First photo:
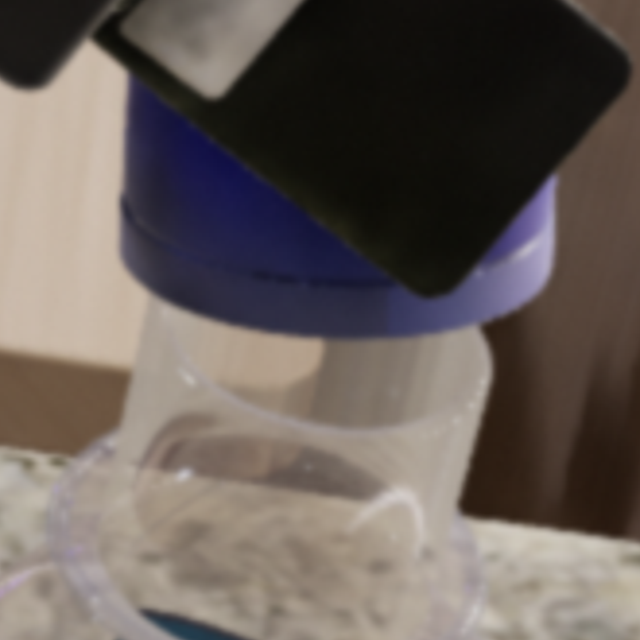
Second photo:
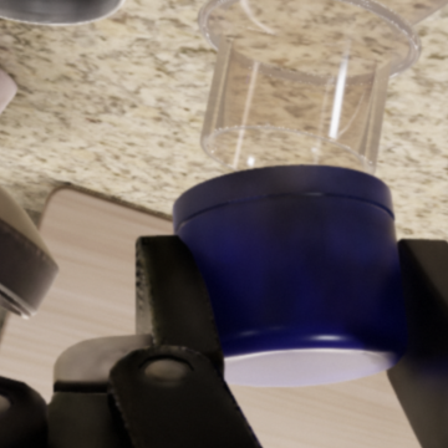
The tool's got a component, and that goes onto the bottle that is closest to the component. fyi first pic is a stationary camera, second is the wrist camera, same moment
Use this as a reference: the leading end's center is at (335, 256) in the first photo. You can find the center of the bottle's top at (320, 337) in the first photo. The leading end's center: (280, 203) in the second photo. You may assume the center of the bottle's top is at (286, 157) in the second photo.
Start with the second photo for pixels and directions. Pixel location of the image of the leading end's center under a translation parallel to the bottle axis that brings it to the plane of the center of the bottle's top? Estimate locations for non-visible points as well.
(288, 157)
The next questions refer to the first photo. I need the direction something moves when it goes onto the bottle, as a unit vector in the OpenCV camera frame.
[-0.24, 0.84, 0.49]
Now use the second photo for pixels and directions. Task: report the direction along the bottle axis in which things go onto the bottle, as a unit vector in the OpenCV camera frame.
[0.22, -0.91, 0.34]
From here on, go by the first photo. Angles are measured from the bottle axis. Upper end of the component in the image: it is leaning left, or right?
left
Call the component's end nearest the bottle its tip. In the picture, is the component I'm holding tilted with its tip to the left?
No
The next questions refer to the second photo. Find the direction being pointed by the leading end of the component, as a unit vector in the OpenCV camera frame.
[-0.02, -0.91, 0.42]
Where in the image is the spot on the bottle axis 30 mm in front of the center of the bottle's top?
(250, 364)
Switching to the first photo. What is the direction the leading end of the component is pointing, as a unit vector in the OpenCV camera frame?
[-0.07, 0.94, 0.33]
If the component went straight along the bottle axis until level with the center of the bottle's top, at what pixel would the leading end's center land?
(316, 335)
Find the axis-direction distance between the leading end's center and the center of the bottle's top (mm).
6.9 mm
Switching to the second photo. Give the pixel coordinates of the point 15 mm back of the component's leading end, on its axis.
(290, 307)
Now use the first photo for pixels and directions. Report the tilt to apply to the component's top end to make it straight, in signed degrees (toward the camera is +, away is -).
+10°
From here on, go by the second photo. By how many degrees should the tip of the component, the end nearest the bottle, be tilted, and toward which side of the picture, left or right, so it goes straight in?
14° to the right
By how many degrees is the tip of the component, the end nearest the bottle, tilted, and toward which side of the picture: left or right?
14° to the left
